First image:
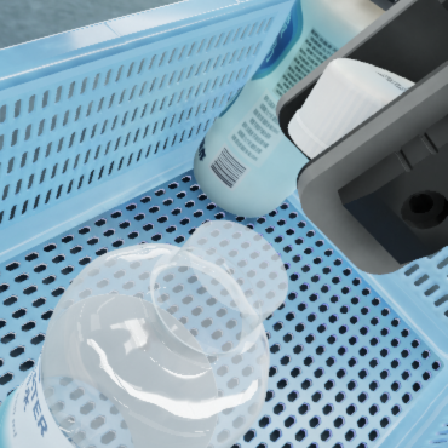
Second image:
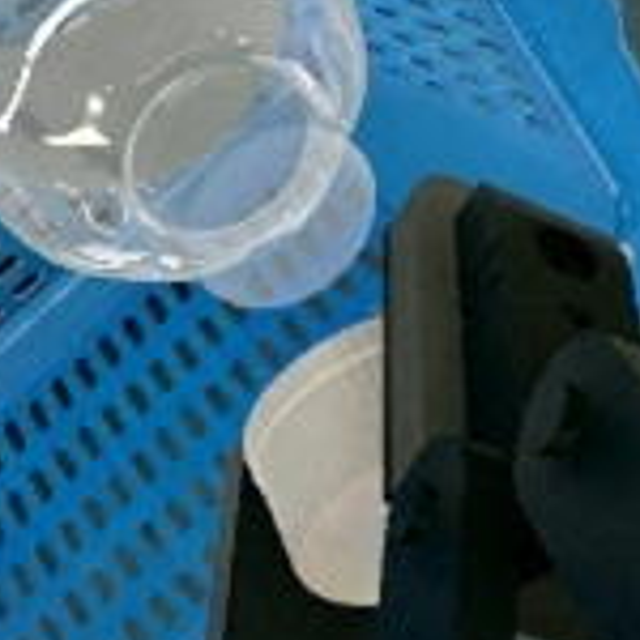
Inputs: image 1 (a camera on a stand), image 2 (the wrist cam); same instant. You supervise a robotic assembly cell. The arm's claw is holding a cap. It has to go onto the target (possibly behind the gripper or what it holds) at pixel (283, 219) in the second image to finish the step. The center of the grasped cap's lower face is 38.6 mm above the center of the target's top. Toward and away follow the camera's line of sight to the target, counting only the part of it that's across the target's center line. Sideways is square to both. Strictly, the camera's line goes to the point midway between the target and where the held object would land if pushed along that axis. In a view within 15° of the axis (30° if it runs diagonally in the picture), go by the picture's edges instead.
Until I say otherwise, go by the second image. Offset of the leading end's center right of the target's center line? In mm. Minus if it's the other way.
-4.1
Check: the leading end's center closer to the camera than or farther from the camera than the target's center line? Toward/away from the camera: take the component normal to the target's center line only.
Closer
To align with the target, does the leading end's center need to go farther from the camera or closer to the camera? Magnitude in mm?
2.9 mm farther
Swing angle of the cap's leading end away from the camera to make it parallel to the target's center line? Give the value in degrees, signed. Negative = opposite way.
+13.4
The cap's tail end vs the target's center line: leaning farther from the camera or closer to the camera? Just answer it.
Farther
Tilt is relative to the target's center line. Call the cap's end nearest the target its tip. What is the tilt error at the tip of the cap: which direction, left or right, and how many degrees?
Right, 13.9°
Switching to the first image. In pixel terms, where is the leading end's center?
[362, 163]
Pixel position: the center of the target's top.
[238, 265]
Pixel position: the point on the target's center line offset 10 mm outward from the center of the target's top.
[261, 241]
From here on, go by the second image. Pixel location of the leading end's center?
[389, 401]
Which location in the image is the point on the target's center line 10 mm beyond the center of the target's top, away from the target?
[317, 258]
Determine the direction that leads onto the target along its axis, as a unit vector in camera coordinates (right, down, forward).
[-0.46, -0.47, 0.76]
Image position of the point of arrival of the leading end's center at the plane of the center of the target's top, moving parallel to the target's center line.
[244, 226]
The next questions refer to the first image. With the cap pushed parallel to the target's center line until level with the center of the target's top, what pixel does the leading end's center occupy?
[258, 268]
